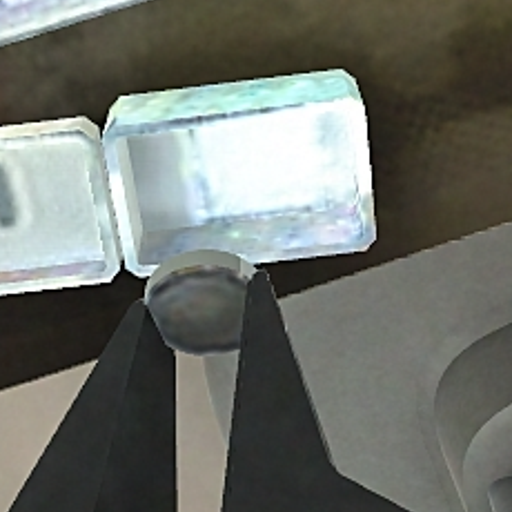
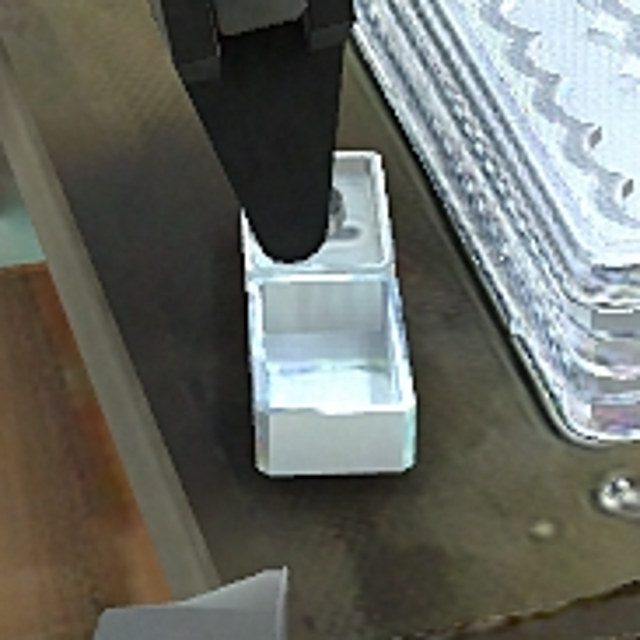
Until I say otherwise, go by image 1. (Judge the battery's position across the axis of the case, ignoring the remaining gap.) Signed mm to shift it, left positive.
-3.5 mm
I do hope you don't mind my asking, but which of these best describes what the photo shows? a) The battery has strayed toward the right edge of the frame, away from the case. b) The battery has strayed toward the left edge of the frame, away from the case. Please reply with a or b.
b
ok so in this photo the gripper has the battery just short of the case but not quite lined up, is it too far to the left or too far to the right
too far to the left
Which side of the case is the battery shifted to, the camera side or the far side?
The far side, 3.8 mm.
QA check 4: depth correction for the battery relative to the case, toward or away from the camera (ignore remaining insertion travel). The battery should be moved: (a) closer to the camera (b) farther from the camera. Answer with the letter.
a
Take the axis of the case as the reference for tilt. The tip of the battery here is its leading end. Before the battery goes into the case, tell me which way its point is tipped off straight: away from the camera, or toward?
Toward
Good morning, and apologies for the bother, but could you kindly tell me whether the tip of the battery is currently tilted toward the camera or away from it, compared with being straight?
Toward
